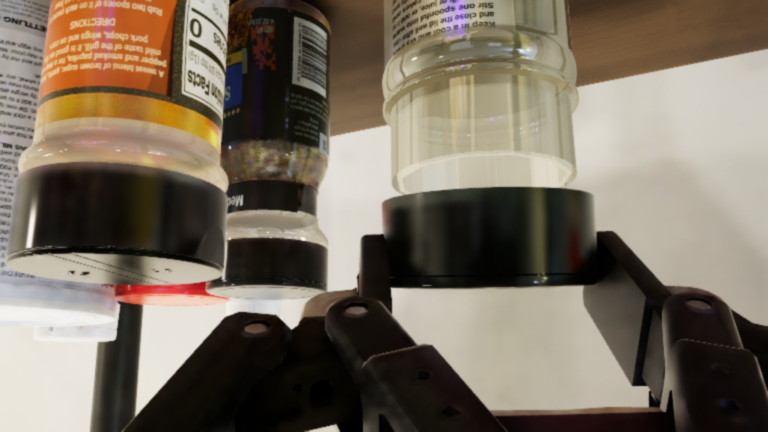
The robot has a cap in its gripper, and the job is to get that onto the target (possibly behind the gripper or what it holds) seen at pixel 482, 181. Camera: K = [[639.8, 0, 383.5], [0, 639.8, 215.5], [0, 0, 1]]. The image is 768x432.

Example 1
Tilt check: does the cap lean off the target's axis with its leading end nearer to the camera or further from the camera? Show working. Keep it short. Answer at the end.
If it were straight, the cap would be seen about 75° from end-on
It's seen about 84° from end-on
Its tail end leans 84 - 75 = 9° further from the camera, so its leading end points nearer to the camera
Answer: Nearer

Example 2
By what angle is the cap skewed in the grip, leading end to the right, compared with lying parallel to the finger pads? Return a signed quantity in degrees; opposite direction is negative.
0

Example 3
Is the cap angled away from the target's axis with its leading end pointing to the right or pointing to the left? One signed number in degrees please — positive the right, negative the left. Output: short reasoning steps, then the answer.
Leading end at [485, 200]
20 mm back along its center line: [487, 277]
If it were straight, that would be at [489, 277]
The difference has a component of 1.4 px to the left
At about 3.96 px/mm, that's 1.4 / 3.96 = 0.4 mm
Its tail end leans asin(0.4 / 20) = 1° that way, so its leading end points to the right
Answer: 1

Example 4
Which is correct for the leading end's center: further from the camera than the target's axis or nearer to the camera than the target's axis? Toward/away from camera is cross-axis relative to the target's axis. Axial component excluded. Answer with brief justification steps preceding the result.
Leading end at [485, 200], target at [482, 181]
Gap along the axis ≈ 8.1 mm
Pushed straight on, it lands at [484, 171]
Its miss has a component of 10.5 px nearer to the camera
Scale that way ≈ 1.09 px/mm
Offset = 10.5 / 1.09 = 9.6 mm
Answer: Nearer
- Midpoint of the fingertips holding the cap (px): [484, 264]
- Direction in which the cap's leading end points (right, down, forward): [-0.02, -1.00, 0.09]
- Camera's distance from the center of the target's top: 18.1 cm
